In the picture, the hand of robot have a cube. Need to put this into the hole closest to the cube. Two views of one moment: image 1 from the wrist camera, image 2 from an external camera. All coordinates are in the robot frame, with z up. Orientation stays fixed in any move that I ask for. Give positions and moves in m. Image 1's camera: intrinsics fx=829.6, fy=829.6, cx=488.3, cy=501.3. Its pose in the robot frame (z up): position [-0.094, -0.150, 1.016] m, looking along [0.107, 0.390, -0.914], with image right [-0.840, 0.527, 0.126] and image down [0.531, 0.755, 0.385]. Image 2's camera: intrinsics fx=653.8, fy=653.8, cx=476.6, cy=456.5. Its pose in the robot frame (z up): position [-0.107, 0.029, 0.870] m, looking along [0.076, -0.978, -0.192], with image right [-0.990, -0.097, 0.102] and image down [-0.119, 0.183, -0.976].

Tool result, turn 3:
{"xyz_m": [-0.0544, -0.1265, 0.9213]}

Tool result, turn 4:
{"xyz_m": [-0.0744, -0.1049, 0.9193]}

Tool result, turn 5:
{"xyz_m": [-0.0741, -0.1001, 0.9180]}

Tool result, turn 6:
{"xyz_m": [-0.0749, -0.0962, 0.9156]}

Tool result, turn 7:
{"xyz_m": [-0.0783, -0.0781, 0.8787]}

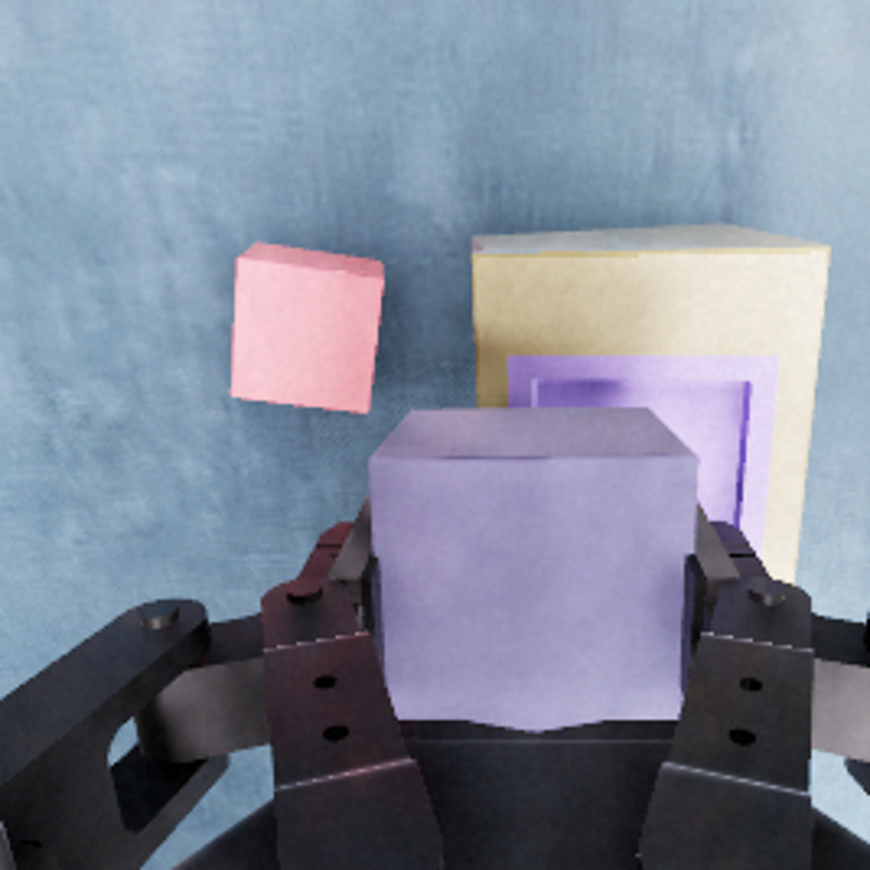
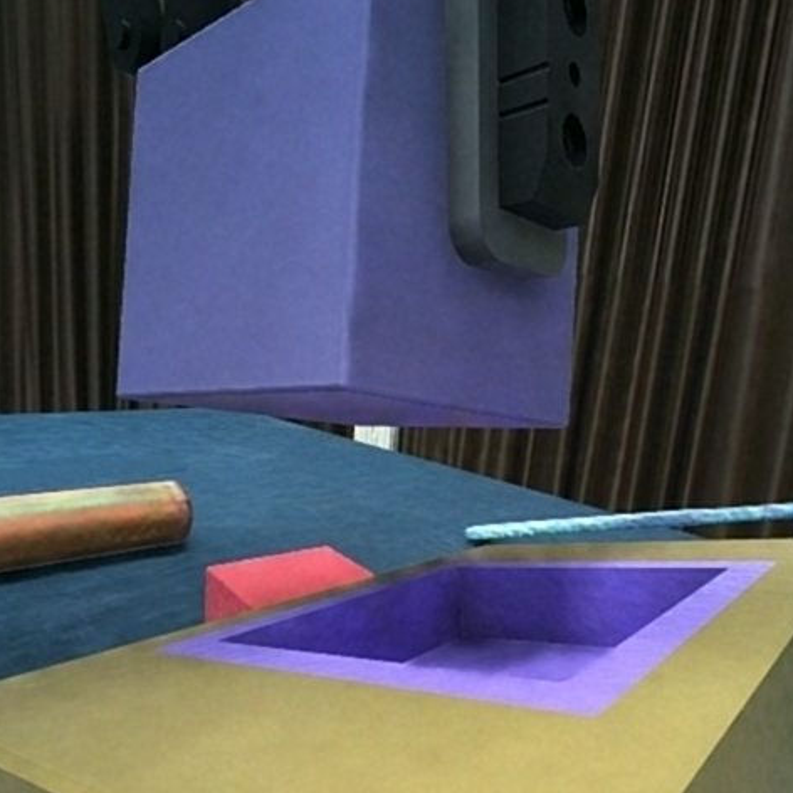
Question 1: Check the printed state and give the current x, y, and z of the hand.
[-0.0783, -0.0781, 0.8787]
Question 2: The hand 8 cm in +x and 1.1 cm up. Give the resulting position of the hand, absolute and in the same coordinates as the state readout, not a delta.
[0.0017, -0.0781, 0.8897]
